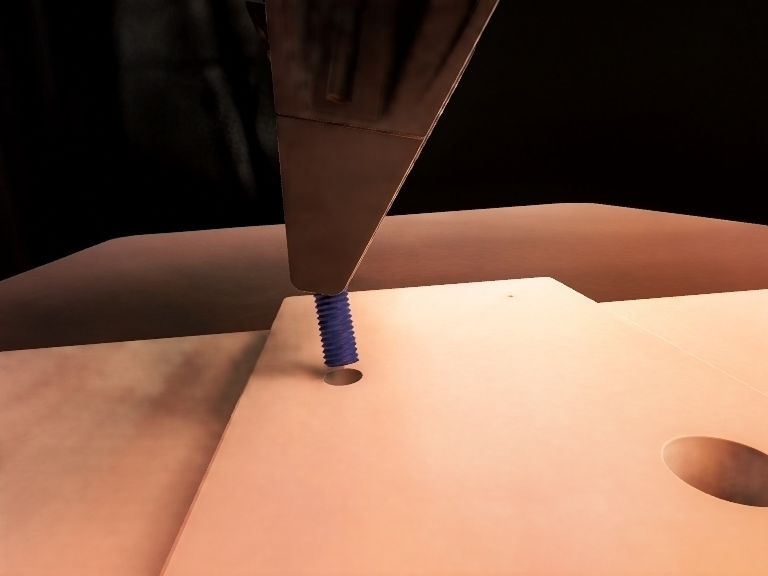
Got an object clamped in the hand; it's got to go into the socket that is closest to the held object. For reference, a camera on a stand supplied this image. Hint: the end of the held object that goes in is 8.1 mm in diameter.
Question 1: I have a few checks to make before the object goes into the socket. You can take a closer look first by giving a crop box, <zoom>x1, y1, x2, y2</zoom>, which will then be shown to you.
<zoom>270, 280, 420, 430</zoom>
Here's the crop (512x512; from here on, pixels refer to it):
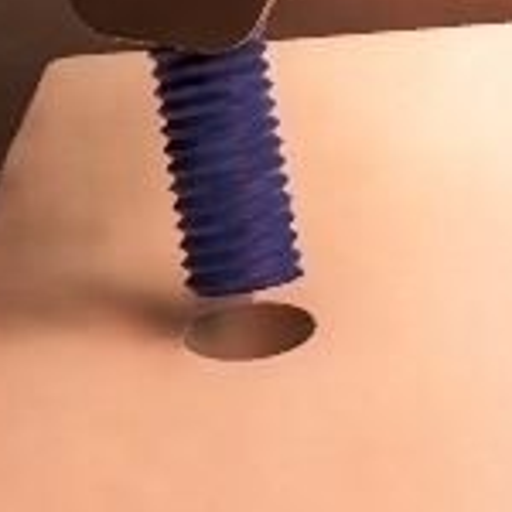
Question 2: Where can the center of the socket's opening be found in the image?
(248, 328)
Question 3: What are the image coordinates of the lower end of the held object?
(245, 282)
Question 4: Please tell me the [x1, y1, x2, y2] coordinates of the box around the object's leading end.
[185, 268, 305, 298]
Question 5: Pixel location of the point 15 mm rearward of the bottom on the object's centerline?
(210, 64)
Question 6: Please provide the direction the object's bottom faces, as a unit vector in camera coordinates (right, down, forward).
[0.16, 0.99, 0.04]
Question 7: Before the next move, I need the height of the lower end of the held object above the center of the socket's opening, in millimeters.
3.4 mm
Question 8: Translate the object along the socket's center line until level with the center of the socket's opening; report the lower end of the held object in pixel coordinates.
(249, 329)
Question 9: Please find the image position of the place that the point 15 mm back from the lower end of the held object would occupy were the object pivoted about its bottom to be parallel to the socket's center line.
(227, 71)
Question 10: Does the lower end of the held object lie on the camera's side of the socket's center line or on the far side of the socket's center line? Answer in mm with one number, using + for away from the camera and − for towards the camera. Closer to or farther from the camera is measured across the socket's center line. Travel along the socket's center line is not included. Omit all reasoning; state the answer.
-0.1
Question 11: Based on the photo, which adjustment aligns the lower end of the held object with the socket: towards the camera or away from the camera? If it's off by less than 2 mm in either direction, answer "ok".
ok
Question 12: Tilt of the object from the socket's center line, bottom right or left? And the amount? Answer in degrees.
right, 4°
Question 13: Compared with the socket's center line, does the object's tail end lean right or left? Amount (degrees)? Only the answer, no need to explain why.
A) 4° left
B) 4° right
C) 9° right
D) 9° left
A
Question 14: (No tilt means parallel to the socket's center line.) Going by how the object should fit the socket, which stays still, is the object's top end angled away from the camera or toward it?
The top end is angled 13 degrees away from the camera.
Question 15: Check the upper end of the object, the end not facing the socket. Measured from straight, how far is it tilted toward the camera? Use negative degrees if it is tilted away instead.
-13°
